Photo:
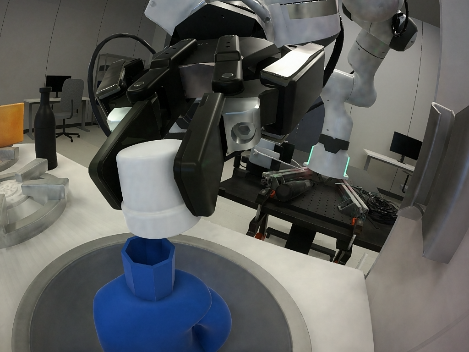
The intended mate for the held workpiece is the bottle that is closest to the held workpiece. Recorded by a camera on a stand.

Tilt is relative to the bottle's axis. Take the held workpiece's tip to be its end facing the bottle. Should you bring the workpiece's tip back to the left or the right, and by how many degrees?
The left, 13°
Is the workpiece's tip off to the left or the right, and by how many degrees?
The right, 13°
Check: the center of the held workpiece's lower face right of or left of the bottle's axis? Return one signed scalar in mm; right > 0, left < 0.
5.5
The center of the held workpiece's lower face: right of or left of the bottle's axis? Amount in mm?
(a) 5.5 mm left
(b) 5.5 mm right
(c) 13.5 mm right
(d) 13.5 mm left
b
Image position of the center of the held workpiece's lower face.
[164, 216]
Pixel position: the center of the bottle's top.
[148, 249]
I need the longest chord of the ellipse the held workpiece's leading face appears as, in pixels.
77 px
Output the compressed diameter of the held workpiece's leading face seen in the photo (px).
39 px
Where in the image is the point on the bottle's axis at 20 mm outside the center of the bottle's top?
[147, 200]
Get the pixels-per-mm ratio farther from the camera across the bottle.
1.8
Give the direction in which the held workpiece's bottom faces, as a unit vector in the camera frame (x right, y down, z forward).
[0.05, 0.93, 0.36]
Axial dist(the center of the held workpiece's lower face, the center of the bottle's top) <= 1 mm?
no
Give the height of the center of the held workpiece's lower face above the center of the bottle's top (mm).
15.2 mm
